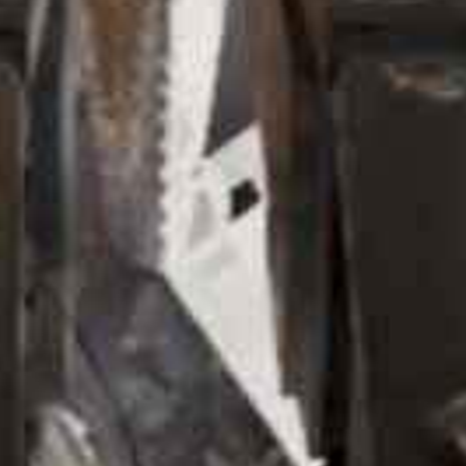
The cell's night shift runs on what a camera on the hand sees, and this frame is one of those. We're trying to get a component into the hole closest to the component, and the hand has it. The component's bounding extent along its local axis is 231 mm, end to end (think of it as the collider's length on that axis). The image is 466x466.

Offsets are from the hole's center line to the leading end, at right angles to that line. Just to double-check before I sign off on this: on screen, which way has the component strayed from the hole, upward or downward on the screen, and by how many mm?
Downward, 4 mm

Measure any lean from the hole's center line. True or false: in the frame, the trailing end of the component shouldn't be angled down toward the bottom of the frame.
False

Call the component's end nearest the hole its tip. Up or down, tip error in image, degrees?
Down 4°

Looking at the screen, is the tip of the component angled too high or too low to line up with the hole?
Too low

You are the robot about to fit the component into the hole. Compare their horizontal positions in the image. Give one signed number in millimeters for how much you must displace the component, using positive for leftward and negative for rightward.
-5 mm
